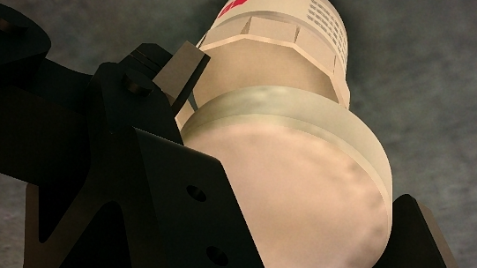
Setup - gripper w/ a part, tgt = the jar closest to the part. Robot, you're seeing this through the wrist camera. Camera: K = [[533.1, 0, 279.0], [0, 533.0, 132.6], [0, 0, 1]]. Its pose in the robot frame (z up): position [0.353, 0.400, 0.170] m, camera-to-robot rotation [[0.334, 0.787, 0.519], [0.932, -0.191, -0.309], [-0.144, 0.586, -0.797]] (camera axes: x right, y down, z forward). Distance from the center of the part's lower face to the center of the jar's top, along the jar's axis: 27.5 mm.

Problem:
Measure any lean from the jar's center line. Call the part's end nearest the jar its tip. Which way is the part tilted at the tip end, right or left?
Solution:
Right

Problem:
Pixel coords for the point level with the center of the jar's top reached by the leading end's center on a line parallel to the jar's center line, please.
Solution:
(294, 116)

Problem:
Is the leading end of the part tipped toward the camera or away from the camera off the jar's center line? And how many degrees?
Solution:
away, 1°

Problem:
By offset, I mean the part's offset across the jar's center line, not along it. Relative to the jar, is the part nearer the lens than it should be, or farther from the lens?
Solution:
Nearer

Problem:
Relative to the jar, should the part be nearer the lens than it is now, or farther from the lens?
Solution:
Farther

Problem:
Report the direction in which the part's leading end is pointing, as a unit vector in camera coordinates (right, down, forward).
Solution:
[0.17, -0.56, 0.81]

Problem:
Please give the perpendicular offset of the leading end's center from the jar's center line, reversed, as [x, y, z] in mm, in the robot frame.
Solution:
[-2.3, -10.0, 0.0]

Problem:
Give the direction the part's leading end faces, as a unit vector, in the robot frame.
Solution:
[0.03, 0.01, -1.00]

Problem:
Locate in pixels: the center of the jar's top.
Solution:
(258, 116)

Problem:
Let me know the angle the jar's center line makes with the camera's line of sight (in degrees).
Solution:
36°

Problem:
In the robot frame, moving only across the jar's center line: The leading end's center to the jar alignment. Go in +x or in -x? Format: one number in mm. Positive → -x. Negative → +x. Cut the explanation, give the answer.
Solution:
2.3

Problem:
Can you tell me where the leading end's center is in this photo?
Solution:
(280, 180)

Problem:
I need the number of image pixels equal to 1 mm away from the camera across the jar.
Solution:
2.8

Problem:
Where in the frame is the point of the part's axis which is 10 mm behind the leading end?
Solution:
(272, 208)

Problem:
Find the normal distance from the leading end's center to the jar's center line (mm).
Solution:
10.3 mm
